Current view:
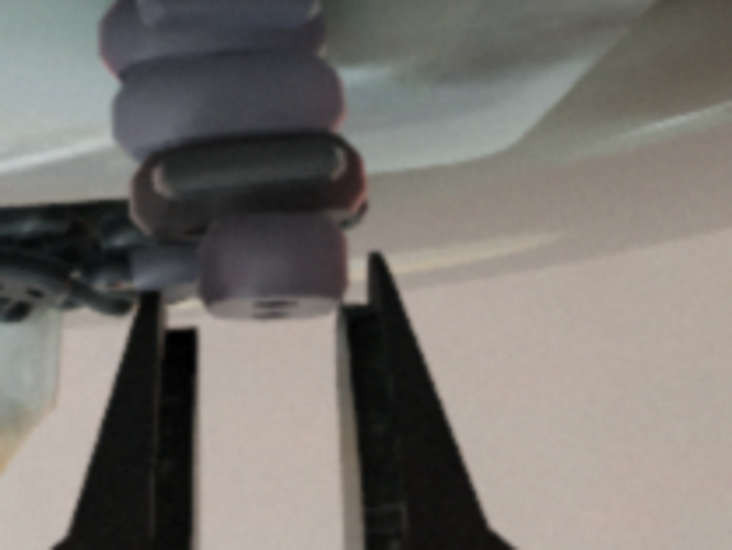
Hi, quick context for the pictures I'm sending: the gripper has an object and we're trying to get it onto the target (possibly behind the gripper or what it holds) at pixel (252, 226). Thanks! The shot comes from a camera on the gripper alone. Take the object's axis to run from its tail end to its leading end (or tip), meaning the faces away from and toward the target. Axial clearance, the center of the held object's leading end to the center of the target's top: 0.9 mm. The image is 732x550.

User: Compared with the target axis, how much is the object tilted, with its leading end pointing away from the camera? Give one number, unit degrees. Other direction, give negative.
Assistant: +2

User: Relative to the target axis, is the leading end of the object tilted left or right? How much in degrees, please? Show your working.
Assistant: Leading end at x=271, y=233
10 mm back along its center line: x=273, y=340
If it were straight, that would be at x=283, y=339
The difference has a component of 9.8 px left
At about 11.08 px/mm, that's 9.8 / 11.08 = 0.9 mm
Its tail end leans asin(0.9 / 10) = 5° that way, so its leading end points right
Answer: 5 deg right

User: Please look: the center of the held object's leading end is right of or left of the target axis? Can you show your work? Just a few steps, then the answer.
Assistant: Leading end at x=271, y=233, target at x=252, y=226
Gap along the axis ≈ 0.9 mm
Pushed straight on, it lands at x=270, y=224
Its miss has a component of 17.6 px right
Scale that way ≈ 10.78 px/mm
Offset = 17.6 / 10.78 = 1.6 mm
Answer: right

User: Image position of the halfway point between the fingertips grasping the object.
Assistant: x=267, y=250

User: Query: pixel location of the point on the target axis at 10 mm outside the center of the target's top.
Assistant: x=264, y=332

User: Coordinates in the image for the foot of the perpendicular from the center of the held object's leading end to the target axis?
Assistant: x=253, y=235
